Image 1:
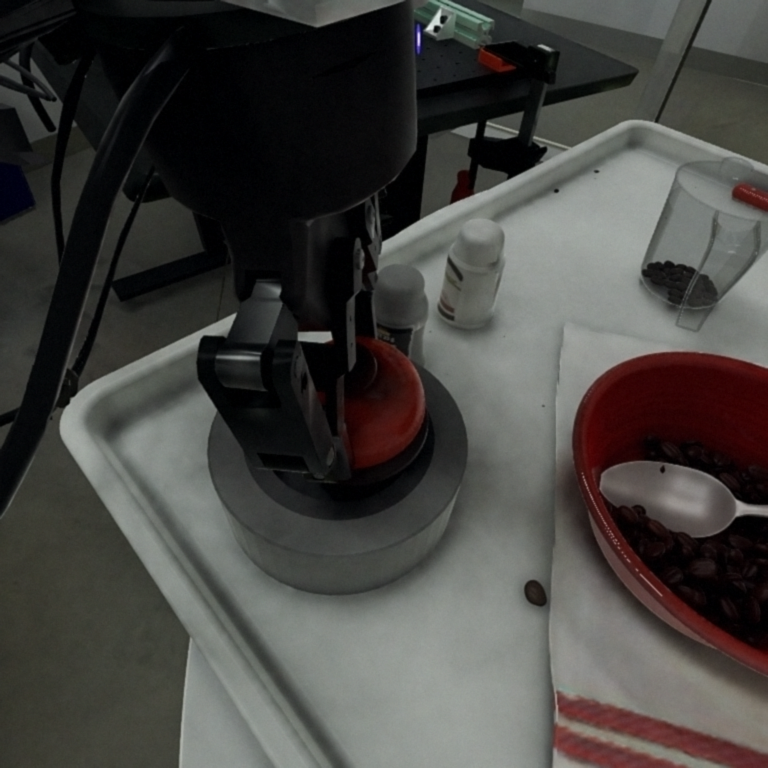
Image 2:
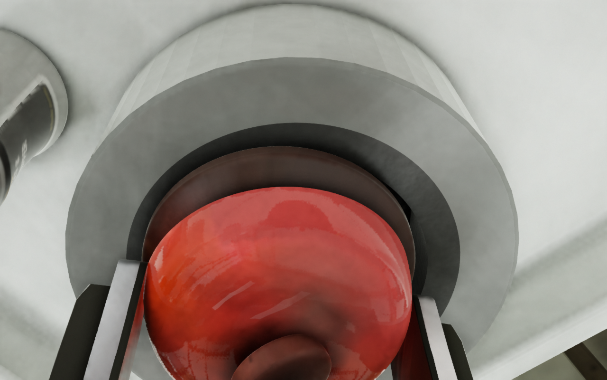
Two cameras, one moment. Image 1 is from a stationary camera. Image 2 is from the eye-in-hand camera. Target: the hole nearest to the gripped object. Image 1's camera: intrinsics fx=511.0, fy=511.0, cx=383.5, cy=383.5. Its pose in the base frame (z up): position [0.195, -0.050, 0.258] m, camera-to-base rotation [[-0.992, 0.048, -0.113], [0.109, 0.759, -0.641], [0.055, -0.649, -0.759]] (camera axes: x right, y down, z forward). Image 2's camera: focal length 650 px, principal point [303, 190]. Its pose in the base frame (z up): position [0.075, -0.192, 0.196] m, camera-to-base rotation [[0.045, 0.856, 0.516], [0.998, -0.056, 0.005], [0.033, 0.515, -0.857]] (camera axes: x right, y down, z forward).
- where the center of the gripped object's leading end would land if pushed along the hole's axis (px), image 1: [354, 424]
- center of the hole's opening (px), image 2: [294, 273]
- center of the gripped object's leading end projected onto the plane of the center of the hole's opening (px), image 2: [279, 253]
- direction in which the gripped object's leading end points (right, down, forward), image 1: [-0.01, 0.64, 0.77]
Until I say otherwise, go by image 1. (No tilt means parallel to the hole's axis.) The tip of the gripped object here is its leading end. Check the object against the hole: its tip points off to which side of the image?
Right
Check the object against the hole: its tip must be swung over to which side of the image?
Left
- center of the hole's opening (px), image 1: [340, 431]
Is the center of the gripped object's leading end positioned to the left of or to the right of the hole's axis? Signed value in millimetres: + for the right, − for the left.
7
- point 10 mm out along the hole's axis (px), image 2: [295, 297]
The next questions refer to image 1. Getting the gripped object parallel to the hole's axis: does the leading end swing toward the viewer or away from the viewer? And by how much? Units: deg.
toward, 0.5°
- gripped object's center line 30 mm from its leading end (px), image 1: [352, 381]
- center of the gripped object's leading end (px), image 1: [354, 420]
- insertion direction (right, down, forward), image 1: [-0.05, 0.65, 0.76]
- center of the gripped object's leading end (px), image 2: [279, 261]
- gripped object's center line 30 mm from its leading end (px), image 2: [280, 345]
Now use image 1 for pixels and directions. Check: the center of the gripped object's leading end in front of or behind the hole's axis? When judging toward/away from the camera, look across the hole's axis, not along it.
behind
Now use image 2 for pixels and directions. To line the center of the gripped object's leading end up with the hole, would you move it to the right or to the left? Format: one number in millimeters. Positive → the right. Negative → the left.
4
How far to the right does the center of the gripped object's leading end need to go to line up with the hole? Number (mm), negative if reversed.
4
